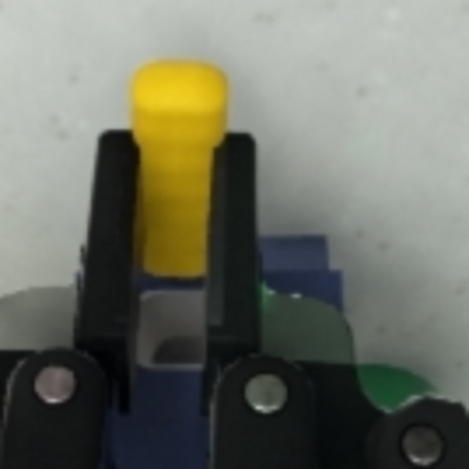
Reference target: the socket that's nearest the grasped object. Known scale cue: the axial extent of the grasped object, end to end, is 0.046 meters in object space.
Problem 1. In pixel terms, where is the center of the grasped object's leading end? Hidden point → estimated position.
(176, 261)

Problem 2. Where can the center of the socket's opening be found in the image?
(178, 328)

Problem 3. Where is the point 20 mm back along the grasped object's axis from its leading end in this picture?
(178, 190)

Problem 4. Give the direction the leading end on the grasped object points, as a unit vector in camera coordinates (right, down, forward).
[0.02, 0.55, 0.84]

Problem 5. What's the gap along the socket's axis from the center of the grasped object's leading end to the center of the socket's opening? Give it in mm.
4 mm

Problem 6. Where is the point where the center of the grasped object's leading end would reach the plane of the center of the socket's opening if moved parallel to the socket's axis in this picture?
(178, 269)

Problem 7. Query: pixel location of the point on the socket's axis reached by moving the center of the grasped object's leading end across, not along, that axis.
(175, 322)

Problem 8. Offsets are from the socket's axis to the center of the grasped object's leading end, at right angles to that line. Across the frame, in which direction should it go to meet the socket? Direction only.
left

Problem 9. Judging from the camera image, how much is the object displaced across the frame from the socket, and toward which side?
4 mm toward the right

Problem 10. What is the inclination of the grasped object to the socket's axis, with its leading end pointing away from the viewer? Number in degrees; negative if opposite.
-10

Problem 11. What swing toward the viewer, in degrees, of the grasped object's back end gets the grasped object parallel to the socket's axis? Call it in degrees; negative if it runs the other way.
10

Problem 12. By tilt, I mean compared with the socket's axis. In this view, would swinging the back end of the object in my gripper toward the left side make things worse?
No

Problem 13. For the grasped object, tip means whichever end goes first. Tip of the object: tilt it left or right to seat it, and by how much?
Right by 11°

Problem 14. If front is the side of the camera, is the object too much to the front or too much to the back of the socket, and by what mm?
Too much to the back, 11 mm.

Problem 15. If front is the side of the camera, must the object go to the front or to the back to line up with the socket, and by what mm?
To the front, 11 mm.

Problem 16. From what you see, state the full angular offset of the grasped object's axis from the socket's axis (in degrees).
15°

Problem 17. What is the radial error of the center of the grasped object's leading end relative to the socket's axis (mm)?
11 mm
